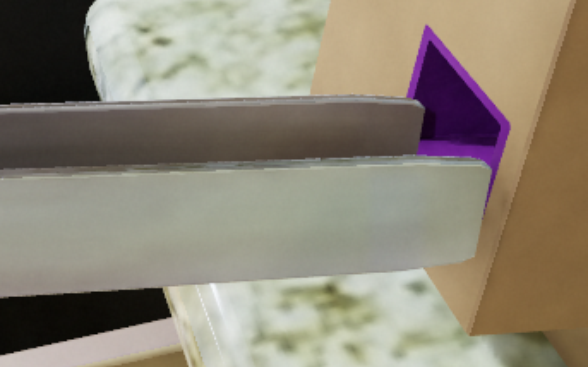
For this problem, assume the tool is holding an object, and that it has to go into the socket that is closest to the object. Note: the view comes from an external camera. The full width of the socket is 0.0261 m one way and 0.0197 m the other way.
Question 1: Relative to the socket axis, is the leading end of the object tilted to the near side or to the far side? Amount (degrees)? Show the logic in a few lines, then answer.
If it were straight, the object would be seen about 62° from end-on
It's seen about 62° from end-on
Its tail end leans 62 - 62 = 0°
Answer: 0 deg

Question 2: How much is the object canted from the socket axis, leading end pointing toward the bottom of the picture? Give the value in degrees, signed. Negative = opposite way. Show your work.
Leading end at (445, 176)
50 mm back along its center line: (137, 191)
If it were straight, that would be at (136, 189)
The difference has a component of 1.5 px toward the bottom of the picture
At about 6.88 px/mm, that's 1.5 / 6.88 = 0.2 mm
Its tail end leans asin(0.2 / 50) = 0° that way
Answer: 0

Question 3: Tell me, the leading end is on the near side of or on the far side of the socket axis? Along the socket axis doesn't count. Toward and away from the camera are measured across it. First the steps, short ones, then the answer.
Leading end at (445, 176), socket at (448, 133)
Gap along the axis ≈ 4.1 mm
Pushed straight in, it lands at (469, 175)
Its miss has a component of 18.4 px to the near side
Scale that way ≈ 3.11 px/mm
Offset = 18.4 / 3.11 = 5.9 mm
Answer: near side

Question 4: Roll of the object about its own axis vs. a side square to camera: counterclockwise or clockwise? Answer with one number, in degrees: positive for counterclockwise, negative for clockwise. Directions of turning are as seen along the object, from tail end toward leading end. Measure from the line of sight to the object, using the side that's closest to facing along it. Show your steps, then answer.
Across its leading end, its midline runs from (436, 223) to (454, 129)
Square to the camera, that would run from (448, 229) to (442, 124)
So it's rolled about 28° clockwise
Answer: -28

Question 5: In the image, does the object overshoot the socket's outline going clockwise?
No.

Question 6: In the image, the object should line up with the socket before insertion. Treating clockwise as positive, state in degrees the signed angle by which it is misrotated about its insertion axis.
-8°

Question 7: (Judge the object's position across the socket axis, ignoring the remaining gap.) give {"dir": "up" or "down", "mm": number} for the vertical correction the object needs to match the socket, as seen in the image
{"dir": "up", "mm": 6.8}

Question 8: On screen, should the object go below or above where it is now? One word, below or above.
above

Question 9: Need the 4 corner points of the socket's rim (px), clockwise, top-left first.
(429, 38), (501, 126), (469, 232), (402, 139)

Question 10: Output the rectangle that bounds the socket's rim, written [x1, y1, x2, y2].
[402, 38, 501, 232]

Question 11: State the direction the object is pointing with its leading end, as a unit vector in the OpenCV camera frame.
[0.96, -0.03, 0.28]

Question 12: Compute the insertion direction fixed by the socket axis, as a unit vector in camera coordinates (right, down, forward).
[0.96, -0.02, 0.28]
